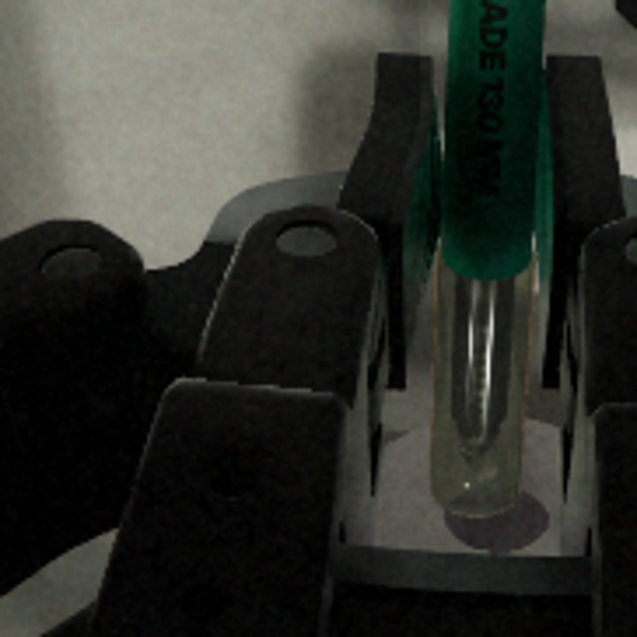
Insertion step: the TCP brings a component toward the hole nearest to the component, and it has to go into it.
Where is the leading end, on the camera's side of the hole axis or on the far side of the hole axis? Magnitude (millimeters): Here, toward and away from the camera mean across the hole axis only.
1.7 mm to the camera's side
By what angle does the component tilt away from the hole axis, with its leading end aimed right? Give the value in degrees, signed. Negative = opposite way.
0.6
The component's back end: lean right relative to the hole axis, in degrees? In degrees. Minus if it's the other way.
-0.6
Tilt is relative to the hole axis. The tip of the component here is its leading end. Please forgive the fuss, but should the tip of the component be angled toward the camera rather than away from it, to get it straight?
No
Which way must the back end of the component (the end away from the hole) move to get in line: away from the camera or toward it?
Toward it
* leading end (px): (473, 509)
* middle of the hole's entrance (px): (496, 517)
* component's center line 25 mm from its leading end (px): (480, 379)
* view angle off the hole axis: 38.7°
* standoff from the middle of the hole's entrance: 3.8 mm
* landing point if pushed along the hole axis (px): (473, 524)
